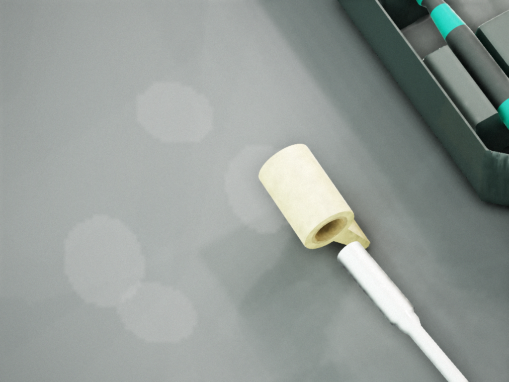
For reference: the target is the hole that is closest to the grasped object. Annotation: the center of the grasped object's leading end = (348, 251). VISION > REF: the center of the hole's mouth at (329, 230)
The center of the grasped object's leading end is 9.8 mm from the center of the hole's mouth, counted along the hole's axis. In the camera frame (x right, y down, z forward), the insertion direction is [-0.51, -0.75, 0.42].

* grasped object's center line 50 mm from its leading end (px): (434, 353)
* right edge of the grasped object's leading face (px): (359, 242)
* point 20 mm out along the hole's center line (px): (359, 273)
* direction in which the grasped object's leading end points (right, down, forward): [-0.57, -0.68, 0.46]
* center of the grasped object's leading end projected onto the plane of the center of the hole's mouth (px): (333, 230)
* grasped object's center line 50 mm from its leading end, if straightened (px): (425, 362)

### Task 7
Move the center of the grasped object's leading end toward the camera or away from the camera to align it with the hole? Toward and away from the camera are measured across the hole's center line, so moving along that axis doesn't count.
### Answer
toward

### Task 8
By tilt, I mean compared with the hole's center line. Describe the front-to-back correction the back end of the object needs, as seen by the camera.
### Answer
Leaning away from the camera

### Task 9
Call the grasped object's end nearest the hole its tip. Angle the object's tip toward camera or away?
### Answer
toward

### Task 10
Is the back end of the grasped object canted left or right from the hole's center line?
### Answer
right

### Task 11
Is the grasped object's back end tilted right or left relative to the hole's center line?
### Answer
right
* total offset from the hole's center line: 2.7 mm
